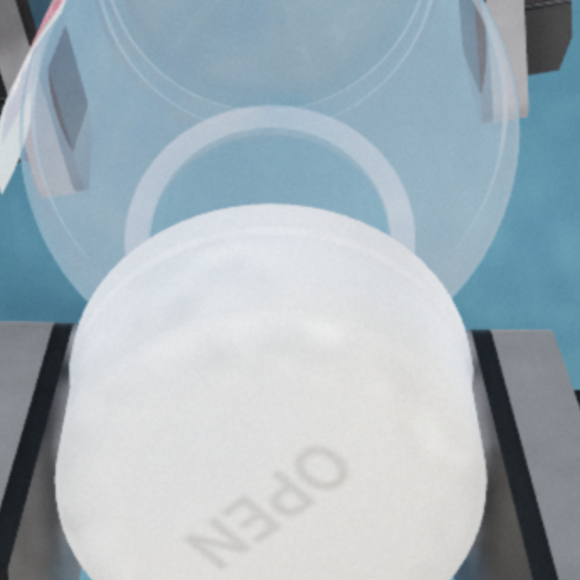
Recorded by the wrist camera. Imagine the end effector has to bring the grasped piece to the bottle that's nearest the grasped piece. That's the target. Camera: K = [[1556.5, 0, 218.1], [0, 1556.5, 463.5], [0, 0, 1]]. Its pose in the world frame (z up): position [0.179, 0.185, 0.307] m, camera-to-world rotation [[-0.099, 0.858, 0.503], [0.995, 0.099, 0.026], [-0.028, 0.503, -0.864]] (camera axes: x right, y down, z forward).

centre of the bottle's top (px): (268,251)
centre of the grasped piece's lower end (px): (270,382)
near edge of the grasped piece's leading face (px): (269,202)
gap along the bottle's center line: 35.0 mm
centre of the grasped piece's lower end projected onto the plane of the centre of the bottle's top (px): (269,226)
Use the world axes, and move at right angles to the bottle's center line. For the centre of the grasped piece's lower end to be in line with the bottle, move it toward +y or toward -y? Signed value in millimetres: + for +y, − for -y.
0.2
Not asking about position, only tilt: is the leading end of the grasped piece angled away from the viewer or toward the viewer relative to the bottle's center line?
toward
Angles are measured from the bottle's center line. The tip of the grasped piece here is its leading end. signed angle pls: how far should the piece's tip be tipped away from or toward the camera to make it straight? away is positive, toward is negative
+7°
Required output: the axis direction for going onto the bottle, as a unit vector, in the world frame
[0.00, 0.00, -1.00]
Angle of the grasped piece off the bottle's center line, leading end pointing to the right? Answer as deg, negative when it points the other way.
0
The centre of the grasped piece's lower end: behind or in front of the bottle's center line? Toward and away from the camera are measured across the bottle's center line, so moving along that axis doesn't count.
in front
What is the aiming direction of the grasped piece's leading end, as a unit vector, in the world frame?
[-0.11, -0.01, -0.99]
